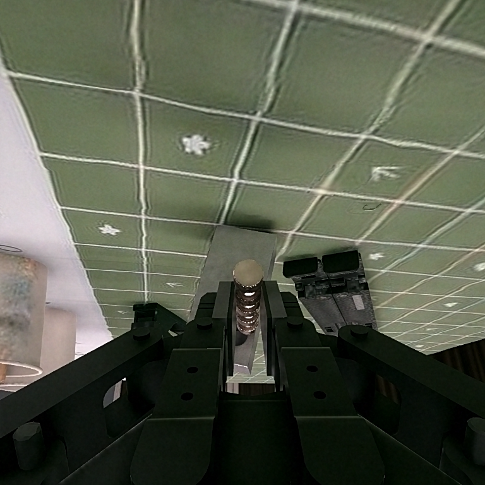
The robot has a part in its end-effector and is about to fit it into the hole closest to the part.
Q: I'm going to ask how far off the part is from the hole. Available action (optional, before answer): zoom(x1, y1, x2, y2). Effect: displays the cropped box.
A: zoom(200, 280, 300, 380)
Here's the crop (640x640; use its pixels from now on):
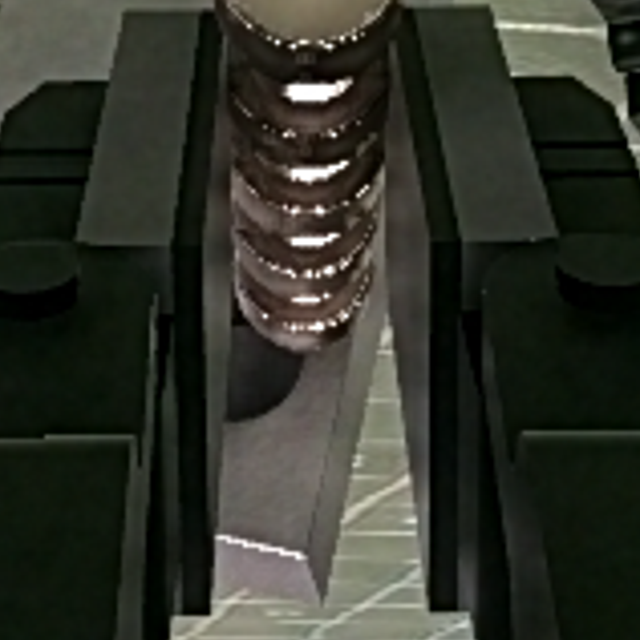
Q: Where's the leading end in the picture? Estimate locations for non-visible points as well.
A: (303, 310)
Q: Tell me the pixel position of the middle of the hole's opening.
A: (234, 351)
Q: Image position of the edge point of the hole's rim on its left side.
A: (163, 352)
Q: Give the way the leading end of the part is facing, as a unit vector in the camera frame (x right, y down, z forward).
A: [0.01, 0.47, 0.88]
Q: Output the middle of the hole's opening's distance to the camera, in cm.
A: 21.4 cm
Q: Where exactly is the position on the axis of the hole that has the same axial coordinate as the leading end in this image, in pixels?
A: (233, 348)
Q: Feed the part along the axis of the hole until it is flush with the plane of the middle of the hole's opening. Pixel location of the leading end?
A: (304, 313)
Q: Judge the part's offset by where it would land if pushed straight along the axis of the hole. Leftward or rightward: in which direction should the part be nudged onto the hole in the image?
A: Leftward
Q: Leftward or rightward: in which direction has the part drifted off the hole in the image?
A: Rightward
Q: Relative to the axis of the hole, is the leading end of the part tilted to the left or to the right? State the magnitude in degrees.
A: Left, 4°
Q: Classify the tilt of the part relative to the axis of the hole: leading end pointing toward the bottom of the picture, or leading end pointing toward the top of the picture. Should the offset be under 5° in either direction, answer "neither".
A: neither
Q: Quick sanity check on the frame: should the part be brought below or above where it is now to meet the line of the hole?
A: Below
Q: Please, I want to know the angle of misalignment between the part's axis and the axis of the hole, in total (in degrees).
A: 4°
